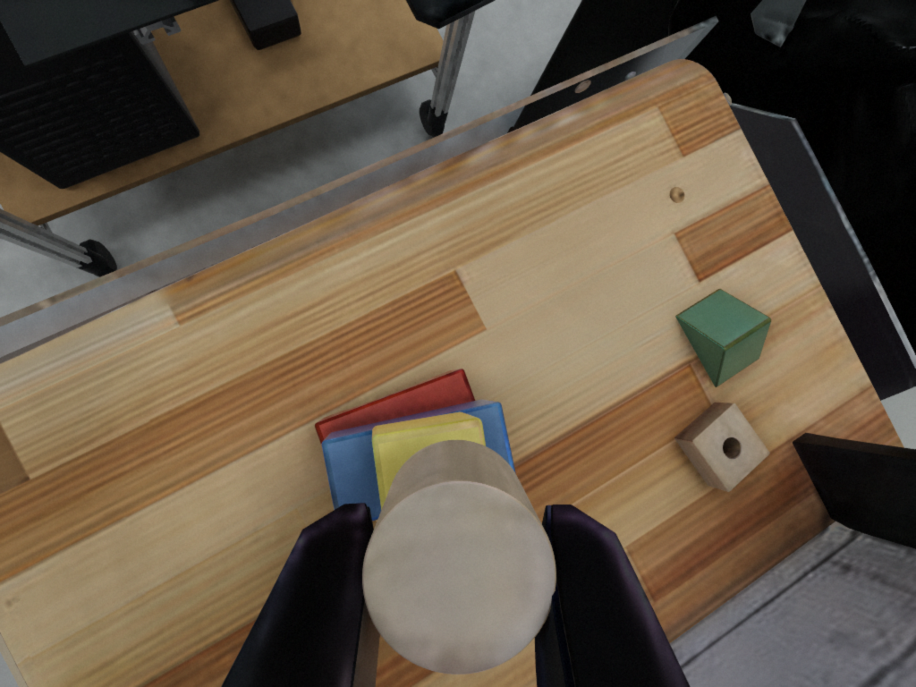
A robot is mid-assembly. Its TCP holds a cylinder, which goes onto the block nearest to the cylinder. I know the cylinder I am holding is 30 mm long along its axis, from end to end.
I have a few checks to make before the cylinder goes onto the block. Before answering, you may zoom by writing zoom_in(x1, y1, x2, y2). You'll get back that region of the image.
zoom_in(310, 340, 570, 600)
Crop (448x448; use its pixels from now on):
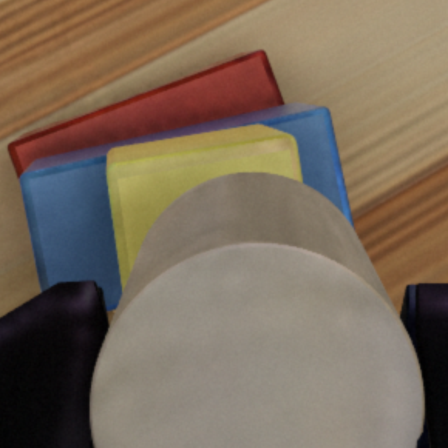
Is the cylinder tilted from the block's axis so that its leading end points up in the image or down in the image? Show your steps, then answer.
Leading end at x=251, y=288
20 mm back along its center line: x=255, y=360
If it were straight, that would be at x=285, y=341
The difference has a component of 18.5 px down in the image
At about 10.77 px/mm, that's 18.5 / 10.77 = 1.7 mm
Its rear end leans asin(1.7 / 20) = 5° that way, so its leading end points up in the image
Final answer: Up
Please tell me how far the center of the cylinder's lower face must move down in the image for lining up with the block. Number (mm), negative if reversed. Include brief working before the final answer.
Leading end at x=251, y=288, block at x=216, y=242
Gap along the axis ≈ 29.4 mm
Pushed straight on, it lands at x=220, y=240
Its miss has a component of 2.4 px up in the image
Scale that way ≈ 6.63 px/mm
Offset = 2.4 / 6.63 = 0.4 mm
Final answer: 0.4
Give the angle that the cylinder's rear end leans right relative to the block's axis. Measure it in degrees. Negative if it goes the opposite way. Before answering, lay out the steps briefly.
Leading end at x=251, y=288
20 mm back along its center line: x=255, y=360
If it were straight, that would be at x=285, y=341
The difference has a component of 29.9 px left
At about 10.33 px/mm, that's 29.9 / 10.33 = 2.9 mm
Its rear end leans asin(2.9 / 20) = 8° that way, so its leading end points right
Final answer: -8
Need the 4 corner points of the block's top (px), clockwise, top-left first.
x=104, y=166, x=297, y=134, x=325, y=316, x=131, y=357
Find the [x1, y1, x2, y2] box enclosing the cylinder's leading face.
[133, 171, 369, 405]
